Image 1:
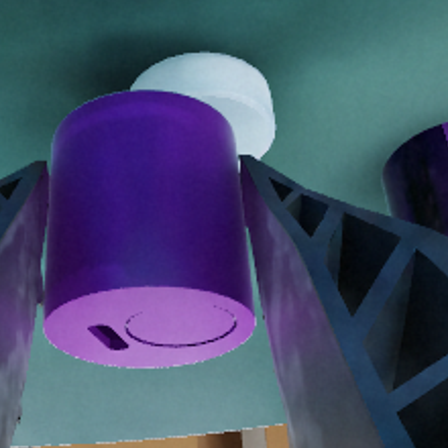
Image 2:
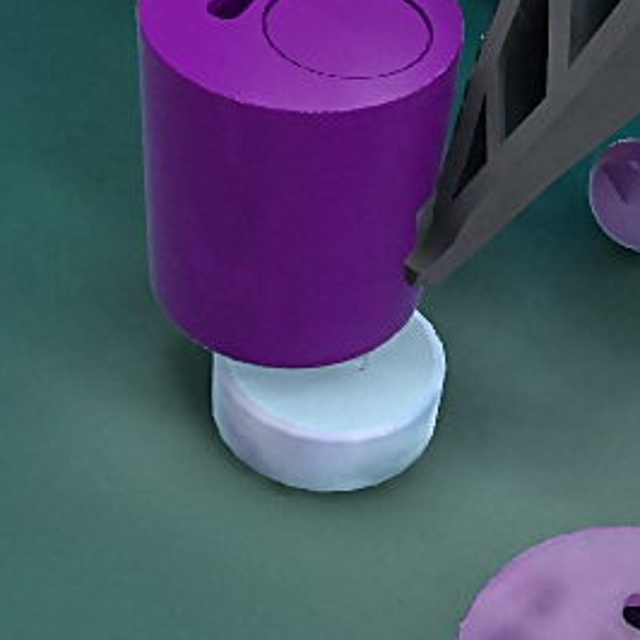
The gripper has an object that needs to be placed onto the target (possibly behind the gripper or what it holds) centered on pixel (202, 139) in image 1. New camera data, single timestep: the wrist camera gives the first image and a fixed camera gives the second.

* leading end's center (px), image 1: (144, 146)
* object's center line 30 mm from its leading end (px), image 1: (149, 331)
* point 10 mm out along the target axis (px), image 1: (206, 192)
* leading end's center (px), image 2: (287, 269)
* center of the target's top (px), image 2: (331, 352)
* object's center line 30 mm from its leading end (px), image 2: (302, 10)
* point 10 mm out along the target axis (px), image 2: (339, 277)
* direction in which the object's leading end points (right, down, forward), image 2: [-0.10, 0.65, 0.75]
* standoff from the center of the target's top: 3.1 mm
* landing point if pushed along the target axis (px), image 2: (286, 292)
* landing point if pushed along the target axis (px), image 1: (143, 130)
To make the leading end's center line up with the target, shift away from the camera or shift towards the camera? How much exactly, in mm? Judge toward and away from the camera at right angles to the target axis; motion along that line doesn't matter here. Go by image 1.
away, 3.0 mm
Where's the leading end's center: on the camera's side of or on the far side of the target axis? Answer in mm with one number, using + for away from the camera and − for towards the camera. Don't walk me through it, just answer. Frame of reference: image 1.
-3.0
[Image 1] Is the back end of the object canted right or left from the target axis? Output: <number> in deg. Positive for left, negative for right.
-0.3
